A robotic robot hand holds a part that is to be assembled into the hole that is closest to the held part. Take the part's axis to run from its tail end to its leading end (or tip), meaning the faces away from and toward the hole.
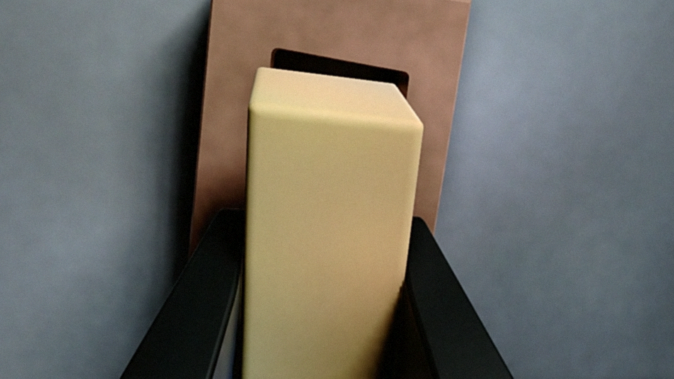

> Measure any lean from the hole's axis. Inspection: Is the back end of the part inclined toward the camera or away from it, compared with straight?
The back end is inclined 12° away from the camera.
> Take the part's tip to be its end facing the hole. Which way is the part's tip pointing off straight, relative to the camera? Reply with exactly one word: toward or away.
toward
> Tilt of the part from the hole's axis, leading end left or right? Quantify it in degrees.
left, 1°
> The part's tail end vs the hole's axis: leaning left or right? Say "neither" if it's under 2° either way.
neither
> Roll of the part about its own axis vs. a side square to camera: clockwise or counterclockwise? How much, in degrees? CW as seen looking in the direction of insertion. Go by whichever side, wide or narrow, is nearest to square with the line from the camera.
clockwise, 9°
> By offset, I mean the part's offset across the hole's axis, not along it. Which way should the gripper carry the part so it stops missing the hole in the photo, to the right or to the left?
It should carry it to the right.
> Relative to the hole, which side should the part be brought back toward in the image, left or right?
Right
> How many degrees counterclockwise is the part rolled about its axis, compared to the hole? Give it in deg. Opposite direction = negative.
+3
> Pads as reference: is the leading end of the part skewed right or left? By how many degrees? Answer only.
left, 1°
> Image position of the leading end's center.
[316, 243]
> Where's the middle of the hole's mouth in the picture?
[323, 225]
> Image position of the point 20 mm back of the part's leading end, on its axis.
[323, 310]
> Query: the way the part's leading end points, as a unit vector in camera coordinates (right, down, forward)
[-0.10, -0.37, 0.92]
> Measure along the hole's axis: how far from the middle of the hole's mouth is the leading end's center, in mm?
12 mm
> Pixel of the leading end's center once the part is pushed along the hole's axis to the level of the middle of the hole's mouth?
[315, 225]
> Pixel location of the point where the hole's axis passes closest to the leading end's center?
[325, 243]
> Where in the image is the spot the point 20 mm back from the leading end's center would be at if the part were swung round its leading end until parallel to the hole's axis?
[318, 284]
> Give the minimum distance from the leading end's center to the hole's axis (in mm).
2 mm
